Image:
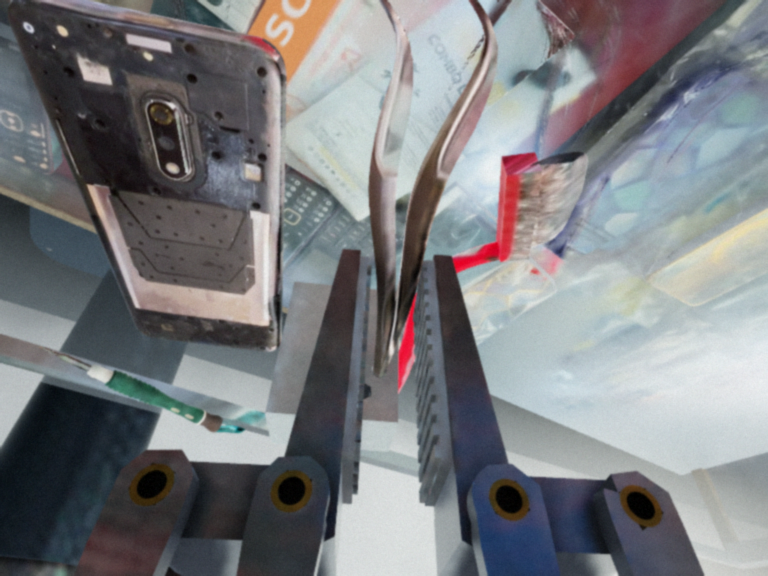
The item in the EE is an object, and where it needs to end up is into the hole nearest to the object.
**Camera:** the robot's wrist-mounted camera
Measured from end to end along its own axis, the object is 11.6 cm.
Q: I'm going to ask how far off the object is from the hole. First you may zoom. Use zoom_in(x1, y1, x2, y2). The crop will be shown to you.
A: zoom_in(330, 310, 440, 420)
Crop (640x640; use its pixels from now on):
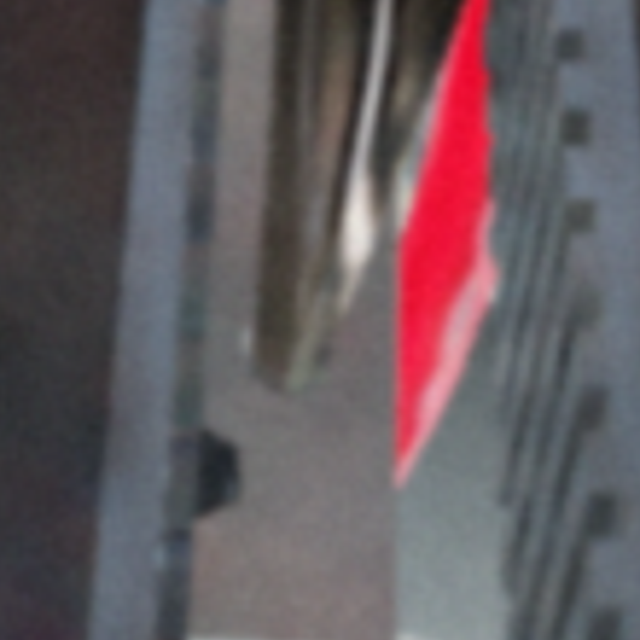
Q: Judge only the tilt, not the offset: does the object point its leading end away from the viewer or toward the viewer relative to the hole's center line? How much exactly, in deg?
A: 0°
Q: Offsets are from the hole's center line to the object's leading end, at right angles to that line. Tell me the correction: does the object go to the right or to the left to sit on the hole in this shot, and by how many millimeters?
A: To the left, 5 millimeters
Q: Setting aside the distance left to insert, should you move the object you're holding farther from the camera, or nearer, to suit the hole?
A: Farther
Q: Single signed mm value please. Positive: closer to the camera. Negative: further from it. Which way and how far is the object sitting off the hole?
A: 2
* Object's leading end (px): [286, 358]
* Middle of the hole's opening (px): [183, 471]
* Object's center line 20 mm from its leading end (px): [320, 171]
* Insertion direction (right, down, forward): [-0.12, 0.65, 0.75]
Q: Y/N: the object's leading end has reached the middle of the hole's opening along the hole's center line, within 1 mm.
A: No
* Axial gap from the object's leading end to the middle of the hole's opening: 20 mm
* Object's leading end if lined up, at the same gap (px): [208, 319]
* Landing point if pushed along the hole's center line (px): [254, 508]
